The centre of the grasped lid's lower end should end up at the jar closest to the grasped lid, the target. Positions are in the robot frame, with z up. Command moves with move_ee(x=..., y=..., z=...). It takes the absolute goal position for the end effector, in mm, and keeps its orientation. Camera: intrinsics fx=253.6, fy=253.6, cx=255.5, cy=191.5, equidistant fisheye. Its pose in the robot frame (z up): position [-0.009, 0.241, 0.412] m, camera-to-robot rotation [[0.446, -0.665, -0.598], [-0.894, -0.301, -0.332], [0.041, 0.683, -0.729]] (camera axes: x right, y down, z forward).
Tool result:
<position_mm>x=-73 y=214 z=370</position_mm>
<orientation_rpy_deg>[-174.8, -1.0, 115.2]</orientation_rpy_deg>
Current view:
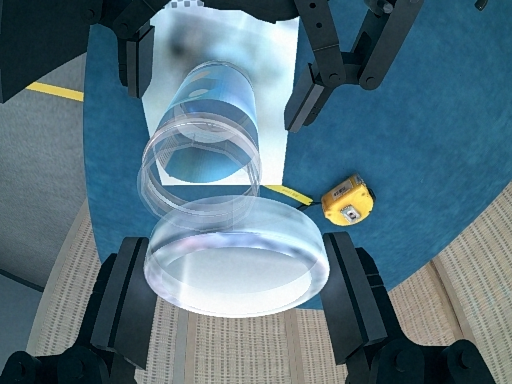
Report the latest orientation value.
[-174.8, -1.0, 115.2]
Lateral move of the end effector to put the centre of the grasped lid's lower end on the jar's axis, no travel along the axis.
move_ee(x=-82, y=228, z=370)
